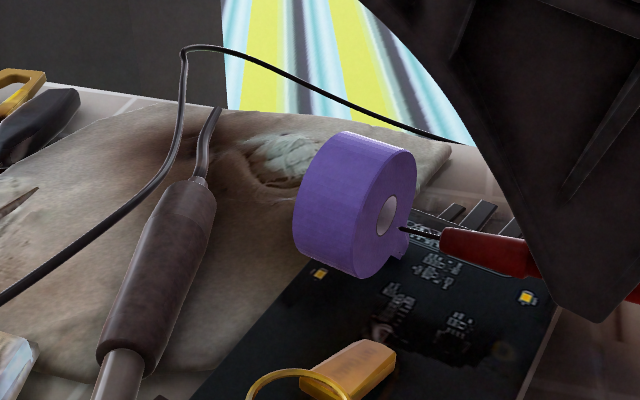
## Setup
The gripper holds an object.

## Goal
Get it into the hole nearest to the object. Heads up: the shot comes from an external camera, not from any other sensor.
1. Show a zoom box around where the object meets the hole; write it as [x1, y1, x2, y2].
[360, 120, 540, 300]
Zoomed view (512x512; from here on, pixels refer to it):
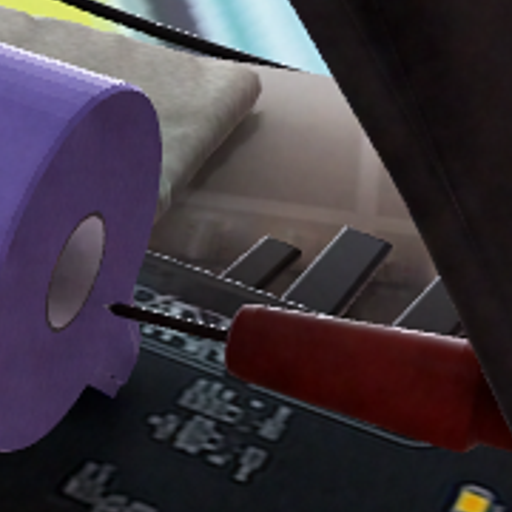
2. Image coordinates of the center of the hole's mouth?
(76, 272)
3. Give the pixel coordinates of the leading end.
(103, 305)
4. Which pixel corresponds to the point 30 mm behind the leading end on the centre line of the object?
(410, 383)
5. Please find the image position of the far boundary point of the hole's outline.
(94, 279)
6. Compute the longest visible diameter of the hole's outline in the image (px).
117 px
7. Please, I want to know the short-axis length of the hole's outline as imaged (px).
40 px
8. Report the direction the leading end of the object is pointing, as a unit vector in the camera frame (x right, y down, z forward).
[-0.90, -0.22, 0.37]
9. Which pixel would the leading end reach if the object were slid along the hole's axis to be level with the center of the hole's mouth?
(85, 299)
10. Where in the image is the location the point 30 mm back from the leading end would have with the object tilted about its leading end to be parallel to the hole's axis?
(396, 417)
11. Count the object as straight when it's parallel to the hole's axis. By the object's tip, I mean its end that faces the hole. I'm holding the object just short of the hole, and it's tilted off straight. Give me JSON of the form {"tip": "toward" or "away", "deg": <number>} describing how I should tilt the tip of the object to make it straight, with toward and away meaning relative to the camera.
{"tip": "away", "deg": 4}
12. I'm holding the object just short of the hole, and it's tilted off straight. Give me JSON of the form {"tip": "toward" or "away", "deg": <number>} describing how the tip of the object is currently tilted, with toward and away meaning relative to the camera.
{"tip": "toward", "deg": 4}
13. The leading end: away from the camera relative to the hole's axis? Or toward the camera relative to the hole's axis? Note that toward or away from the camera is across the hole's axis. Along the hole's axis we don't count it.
Away
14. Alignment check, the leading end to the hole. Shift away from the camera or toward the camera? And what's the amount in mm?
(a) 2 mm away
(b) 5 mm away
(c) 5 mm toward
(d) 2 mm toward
c
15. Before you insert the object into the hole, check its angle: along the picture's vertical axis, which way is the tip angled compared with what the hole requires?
Down
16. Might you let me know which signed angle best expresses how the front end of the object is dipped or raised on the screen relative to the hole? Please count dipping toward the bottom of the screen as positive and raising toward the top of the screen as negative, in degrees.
+6°
